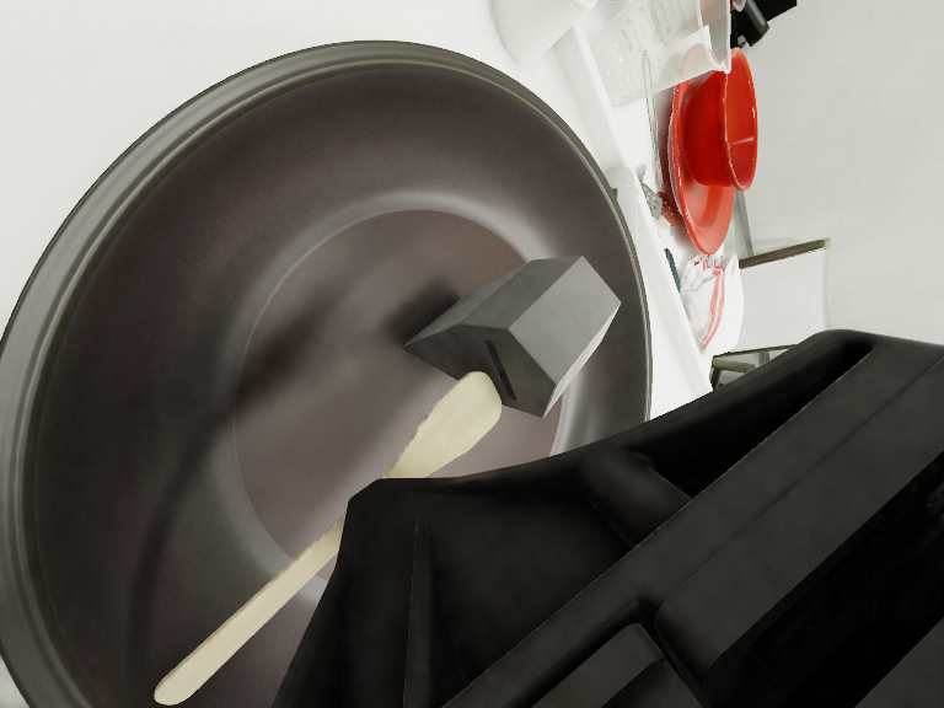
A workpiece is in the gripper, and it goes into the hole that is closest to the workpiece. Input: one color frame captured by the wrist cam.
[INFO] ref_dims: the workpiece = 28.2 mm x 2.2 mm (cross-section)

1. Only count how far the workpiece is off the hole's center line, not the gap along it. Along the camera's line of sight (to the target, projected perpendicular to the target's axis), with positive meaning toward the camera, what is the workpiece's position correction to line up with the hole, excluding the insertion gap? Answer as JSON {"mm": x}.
{"mm": 9.9}

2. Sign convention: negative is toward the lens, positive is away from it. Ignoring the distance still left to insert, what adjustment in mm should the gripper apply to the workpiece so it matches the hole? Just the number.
-9.9

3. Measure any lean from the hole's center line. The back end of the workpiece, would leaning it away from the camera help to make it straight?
No

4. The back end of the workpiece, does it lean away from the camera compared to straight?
Yes

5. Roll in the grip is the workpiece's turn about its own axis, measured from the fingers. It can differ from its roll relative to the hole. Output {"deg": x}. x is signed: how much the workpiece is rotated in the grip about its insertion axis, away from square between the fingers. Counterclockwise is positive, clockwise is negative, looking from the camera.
{"deg": -5.6}

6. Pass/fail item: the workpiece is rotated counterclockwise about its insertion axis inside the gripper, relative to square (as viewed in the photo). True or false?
False

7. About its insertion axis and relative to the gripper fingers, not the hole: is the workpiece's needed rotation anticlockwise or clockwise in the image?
anticlockwise

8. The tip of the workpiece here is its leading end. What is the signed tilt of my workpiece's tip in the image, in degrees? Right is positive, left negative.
3.9°

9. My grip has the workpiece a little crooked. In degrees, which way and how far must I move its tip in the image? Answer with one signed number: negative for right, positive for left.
3.9°

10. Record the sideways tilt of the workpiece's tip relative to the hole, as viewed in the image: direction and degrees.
Right, 3.9°
